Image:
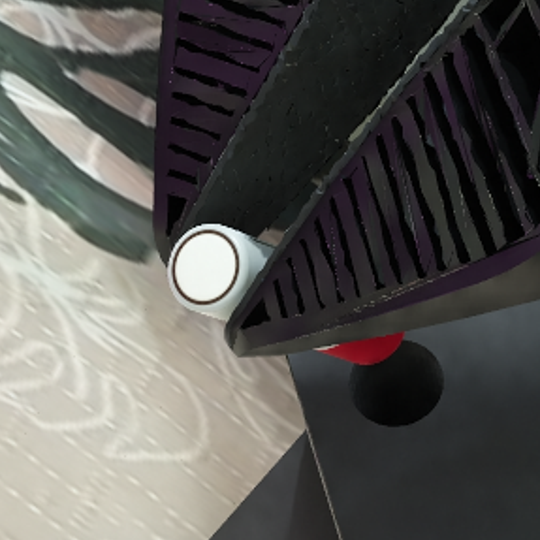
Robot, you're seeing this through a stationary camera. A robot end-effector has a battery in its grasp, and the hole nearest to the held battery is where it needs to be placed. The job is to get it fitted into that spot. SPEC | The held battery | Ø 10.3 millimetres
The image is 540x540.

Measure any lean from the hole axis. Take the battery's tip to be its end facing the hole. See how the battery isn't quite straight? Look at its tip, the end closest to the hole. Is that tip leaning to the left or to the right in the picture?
Right

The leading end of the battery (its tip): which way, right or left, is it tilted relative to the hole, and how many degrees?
Right, 23°

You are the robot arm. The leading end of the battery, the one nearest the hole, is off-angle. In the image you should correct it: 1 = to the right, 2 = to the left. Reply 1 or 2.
2

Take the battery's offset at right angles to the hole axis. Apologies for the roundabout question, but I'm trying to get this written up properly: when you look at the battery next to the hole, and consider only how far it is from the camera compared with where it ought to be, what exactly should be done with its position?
Move it closer to the camera

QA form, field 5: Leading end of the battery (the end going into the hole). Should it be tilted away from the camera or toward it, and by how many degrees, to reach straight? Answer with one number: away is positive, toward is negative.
-10°

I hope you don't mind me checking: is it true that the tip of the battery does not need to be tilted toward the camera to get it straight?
No

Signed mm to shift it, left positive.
-1 mm

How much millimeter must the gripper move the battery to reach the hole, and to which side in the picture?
1 mm to the right

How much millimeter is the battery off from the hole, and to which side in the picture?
1 mm to the left
